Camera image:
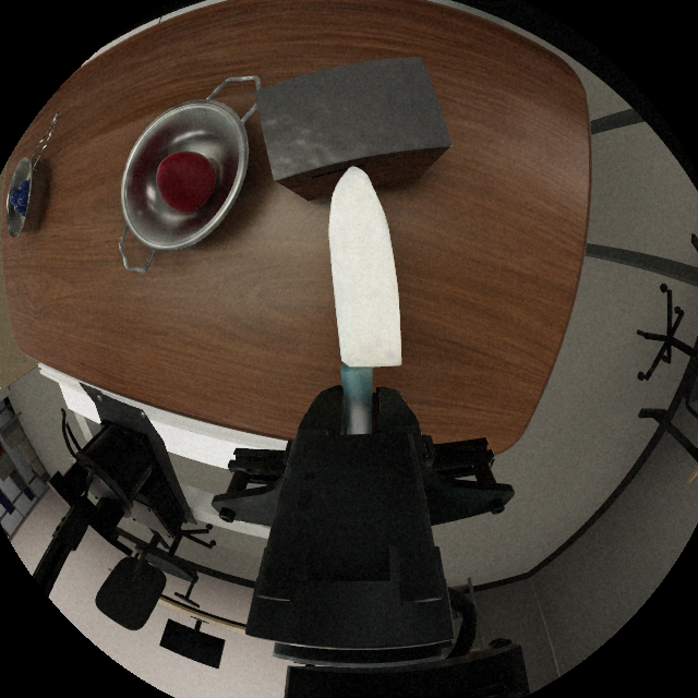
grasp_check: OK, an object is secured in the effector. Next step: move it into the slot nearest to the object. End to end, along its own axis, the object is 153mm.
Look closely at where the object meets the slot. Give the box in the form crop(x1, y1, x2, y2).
crop(240, 100, 480, 340)
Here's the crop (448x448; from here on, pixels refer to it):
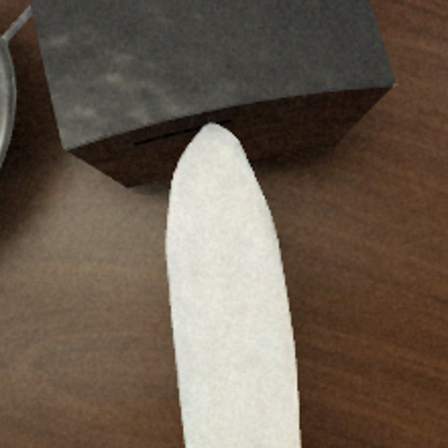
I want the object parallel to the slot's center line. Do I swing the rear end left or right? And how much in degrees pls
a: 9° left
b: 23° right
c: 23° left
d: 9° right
d
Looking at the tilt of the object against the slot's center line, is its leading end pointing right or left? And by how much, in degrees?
9° right
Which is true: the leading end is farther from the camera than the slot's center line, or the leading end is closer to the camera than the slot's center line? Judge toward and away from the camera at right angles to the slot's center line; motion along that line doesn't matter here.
Closer
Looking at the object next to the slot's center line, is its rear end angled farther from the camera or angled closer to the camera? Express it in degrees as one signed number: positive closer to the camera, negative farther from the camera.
+1
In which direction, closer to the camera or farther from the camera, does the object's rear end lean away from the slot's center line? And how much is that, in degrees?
1° closer
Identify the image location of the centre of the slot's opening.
(181, 132)
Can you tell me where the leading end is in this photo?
(212, 123)
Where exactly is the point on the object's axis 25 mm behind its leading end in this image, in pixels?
(220, 237)
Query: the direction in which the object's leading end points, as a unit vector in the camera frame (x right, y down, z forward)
[-0.07, -0.92, -0.38]
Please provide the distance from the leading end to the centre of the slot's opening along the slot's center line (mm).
2.2
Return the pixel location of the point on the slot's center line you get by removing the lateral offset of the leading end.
(184, 140)
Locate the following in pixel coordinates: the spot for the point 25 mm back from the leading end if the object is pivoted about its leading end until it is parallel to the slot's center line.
(239, 234)
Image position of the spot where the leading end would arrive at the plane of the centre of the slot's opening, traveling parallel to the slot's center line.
(210, 114)
